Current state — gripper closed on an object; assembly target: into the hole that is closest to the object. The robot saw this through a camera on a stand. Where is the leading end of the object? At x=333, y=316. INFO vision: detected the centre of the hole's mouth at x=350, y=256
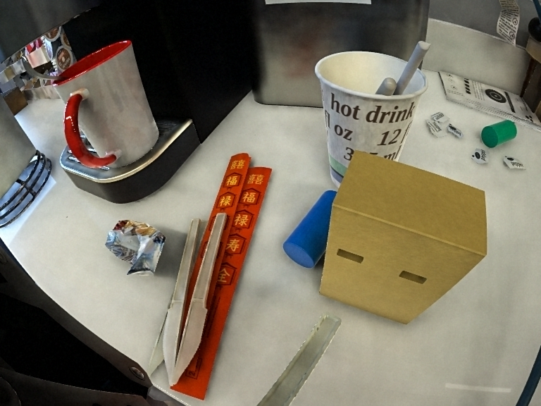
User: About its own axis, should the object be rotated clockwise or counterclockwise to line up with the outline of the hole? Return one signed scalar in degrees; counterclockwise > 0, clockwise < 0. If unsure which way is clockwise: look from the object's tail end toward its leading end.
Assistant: -6
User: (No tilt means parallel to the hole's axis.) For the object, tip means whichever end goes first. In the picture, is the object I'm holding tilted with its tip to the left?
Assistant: No
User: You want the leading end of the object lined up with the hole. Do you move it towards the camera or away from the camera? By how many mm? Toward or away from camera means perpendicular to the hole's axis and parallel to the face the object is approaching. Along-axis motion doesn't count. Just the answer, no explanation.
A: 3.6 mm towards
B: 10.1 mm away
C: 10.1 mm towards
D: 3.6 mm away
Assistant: D
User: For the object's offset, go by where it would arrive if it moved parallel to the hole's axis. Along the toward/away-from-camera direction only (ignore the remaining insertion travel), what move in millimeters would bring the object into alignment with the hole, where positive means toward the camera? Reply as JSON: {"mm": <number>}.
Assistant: {"mm": -3.6}
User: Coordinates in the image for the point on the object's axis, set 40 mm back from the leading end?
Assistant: x=284, y=390
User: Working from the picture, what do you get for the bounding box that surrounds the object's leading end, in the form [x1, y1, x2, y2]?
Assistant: [324, 310, 343, 321]
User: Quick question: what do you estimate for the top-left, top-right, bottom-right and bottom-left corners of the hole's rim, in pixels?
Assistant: x=337, y=248, x=364, y=257, x=361, y=263, x=336, y=254
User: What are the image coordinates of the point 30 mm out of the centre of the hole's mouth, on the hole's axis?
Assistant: x=329, y=307
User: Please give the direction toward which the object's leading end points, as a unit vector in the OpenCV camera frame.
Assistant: [0.57, -0.65, 0.50]
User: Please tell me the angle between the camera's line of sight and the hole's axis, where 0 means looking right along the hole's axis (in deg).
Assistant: 61°
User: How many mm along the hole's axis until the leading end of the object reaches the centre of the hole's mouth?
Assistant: 34.1 mm
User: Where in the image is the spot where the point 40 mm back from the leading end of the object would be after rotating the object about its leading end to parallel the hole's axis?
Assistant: x=295, y=396
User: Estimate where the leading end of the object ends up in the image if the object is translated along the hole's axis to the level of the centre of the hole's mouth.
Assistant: x=357, y=255
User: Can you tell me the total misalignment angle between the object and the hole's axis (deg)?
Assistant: 8°
